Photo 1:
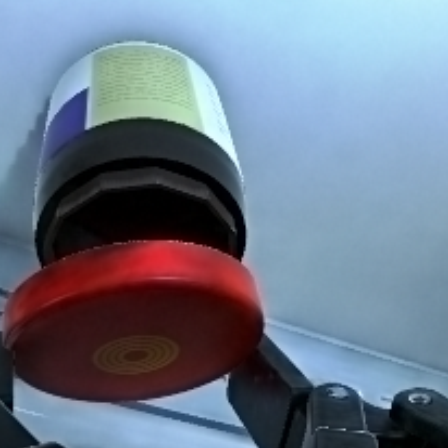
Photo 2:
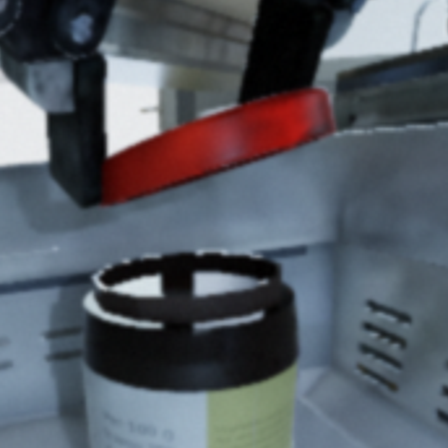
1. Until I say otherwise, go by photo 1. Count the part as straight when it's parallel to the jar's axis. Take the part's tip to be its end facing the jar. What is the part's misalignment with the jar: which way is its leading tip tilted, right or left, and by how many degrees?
Left, 6.1 degrees

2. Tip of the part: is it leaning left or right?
Left.

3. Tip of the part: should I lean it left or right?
Right.

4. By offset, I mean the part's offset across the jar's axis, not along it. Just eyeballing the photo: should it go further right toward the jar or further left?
It should go further right.

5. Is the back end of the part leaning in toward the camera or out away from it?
away

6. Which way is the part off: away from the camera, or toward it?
toward

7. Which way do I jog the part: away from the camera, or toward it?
away

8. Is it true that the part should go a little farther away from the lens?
Yes
